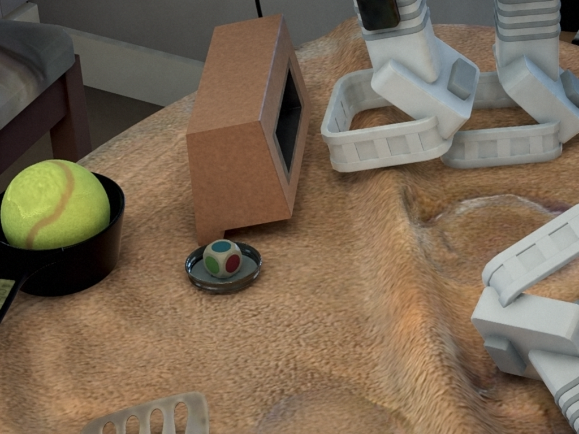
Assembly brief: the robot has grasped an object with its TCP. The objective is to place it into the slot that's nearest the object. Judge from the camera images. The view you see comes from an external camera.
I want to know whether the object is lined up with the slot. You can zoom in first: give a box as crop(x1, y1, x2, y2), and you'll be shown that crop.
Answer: crop(190, 0, 480, 290)
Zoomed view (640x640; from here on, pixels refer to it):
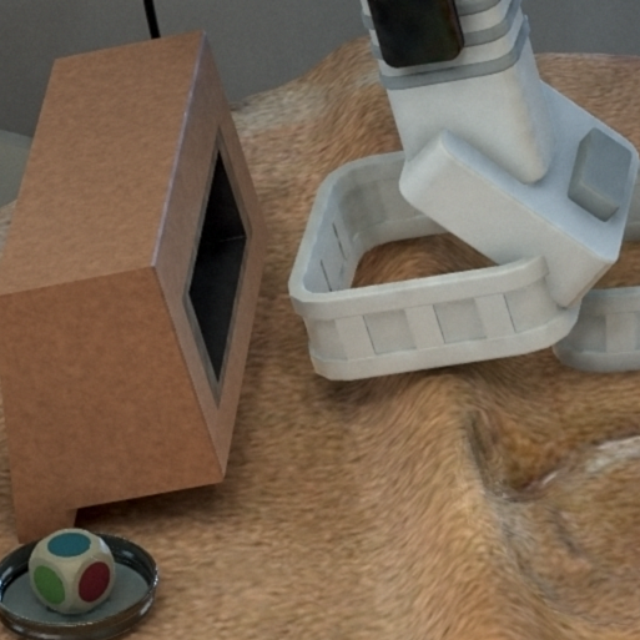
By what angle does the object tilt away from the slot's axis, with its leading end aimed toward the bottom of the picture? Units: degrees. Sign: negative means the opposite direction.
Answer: -2
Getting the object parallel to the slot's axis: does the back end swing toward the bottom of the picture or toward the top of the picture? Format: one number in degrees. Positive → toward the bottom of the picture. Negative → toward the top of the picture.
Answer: -2
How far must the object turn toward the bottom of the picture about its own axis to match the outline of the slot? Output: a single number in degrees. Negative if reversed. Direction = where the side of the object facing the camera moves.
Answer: -1
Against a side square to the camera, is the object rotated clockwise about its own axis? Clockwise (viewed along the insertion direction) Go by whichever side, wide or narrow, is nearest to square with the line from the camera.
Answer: no
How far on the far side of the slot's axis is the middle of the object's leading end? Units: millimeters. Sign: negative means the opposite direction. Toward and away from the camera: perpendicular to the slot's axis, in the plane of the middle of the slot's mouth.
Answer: +37.3
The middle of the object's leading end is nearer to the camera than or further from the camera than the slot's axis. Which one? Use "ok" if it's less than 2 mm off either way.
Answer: further
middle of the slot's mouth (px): [218, 264]
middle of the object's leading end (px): [316, 273]
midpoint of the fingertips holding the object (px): [441, 29]
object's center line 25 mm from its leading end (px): [400, 259]
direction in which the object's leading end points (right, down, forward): [-0.94, 0.14, 0.31]
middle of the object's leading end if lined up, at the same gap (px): [283, 251]
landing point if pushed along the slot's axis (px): [252, 285]
